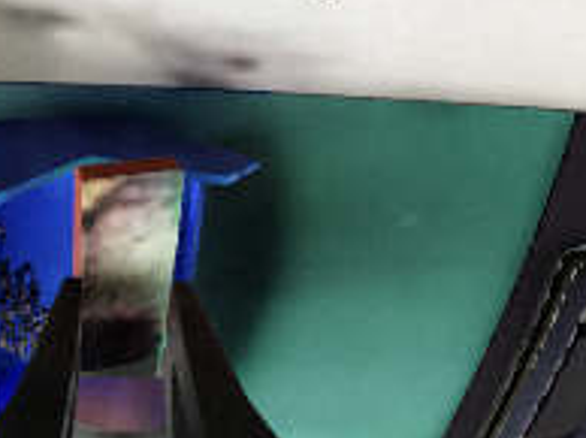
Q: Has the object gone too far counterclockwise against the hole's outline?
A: Yes
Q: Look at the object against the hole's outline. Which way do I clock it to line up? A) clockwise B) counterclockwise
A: A
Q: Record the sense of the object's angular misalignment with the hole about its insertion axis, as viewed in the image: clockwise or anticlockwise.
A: anticlockwise
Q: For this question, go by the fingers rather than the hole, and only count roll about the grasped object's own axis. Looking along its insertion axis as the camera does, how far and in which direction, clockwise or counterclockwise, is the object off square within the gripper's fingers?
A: It's 17° counterclockwise off square in the fingers.
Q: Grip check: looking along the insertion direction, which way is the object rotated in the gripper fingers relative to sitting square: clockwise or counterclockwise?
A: Counterclockwise
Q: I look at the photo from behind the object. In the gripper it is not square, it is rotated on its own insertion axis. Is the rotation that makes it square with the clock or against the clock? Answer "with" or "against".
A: with
